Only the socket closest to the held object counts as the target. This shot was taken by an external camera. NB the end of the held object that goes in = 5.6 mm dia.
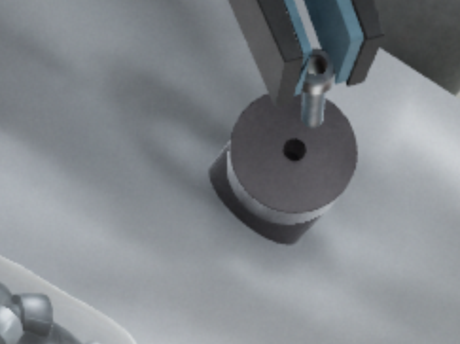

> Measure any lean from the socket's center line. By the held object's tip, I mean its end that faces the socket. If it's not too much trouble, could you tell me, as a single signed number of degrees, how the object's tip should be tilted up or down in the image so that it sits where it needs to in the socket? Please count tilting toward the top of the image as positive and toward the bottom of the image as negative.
+14.0°
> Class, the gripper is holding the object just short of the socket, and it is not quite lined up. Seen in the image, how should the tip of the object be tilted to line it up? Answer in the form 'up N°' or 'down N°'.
up 14.0°
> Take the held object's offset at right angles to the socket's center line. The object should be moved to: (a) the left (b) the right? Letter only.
a
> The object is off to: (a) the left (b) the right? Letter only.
b
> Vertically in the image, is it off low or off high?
High
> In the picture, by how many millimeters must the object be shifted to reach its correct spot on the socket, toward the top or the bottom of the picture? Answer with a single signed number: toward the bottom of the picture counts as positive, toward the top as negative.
+3 mm
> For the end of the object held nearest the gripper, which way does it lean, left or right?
left
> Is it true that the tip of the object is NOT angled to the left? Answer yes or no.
yes
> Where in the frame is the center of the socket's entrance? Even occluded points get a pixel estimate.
(294, 149)
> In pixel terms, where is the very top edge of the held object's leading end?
(312, 109)
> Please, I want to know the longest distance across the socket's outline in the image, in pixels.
23
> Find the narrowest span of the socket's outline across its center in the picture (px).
22
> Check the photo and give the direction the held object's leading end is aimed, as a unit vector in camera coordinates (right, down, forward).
[-0.10, 0.40, 0.91]
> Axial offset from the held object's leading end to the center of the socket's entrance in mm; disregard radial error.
Unclear when looking along the axis: about 4 to 33 mm. A look from the side would help.
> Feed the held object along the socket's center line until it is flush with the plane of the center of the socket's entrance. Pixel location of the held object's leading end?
(303, 138)
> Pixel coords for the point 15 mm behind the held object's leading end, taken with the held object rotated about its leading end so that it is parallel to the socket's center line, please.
(320, 103)
